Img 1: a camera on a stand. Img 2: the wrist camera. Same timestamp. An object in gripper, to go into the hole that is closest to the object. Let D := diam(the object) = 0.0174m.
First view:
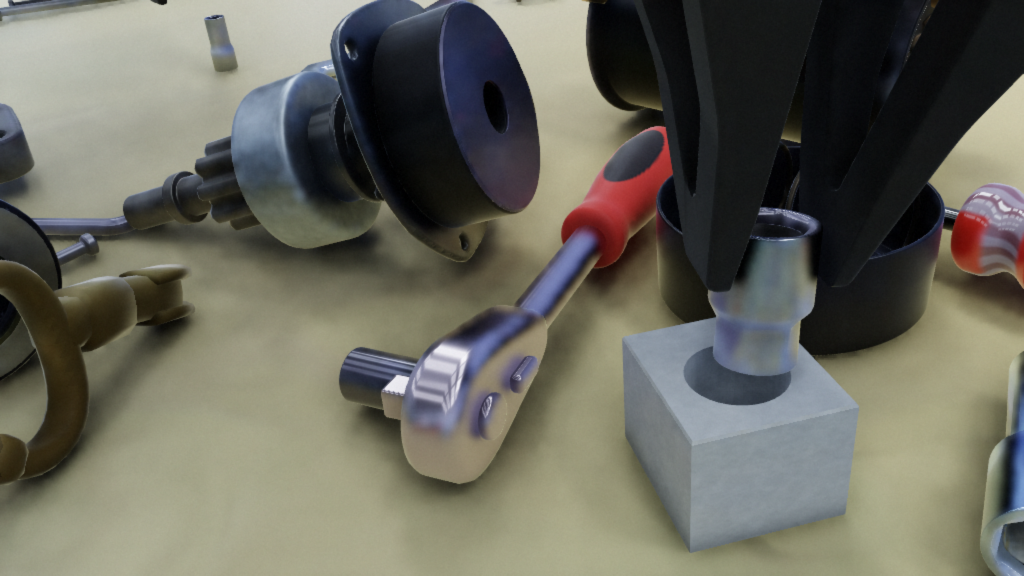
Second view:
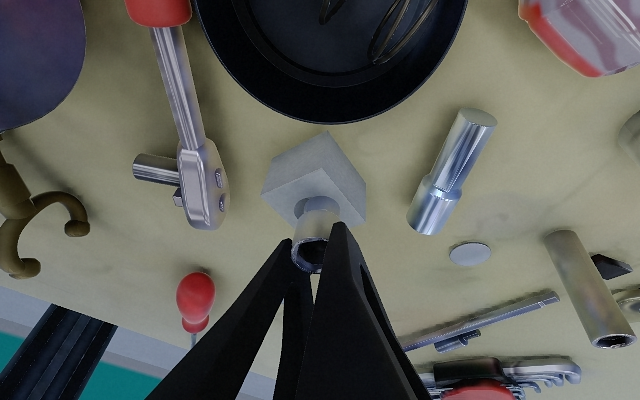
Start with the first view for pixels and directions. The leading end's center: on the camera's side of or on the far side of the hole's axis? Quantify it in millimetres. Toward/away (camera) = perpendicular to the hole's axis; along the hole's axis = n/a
Far side, 3.1 mm

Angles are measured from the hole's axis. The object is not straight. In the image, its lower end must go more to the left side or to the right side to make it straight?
right

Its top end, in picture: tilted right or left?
right

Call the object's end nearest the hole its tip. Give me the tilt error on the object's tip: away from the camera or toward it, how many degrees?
Toward the camera, 9.1°

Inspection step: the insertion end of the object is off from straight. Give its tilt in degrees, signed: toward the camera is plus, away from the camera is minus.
9.1°

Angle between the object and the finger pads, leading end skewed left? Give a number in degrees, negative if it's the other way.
-1.0
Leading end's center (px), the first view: [754, 357]
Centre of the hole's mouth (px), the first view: [736, 373]
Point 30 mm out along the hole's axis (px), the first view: [743, 217]
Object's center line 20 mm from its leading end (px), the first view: [765, 249]
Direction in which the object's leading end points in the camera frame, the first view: [0.01, 0.93, 0.37]
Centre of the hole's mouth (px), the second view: [316, 212]
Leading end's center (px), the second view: [322, 210]
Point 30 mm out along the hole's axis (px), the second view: [306, 279]
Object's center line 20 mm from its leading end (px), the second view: [317, 246]
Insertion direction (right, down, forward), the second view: [0.10, -0.71, 0.70]
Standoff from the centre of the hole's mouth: 1.4 mm
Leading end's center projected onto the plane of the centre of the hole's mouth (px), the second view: [322, 207]
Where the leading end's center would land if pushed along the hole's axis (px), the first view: [754, 364]

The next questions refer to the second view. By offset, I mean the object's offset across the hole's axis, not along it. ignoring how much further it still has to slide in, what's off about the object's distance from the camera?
it's too close

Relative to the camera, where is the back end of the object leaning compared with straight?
Toward the camera

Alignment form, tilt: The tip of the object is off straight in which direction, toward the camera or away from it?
The tip is off straight by 9.3° away from the camera.
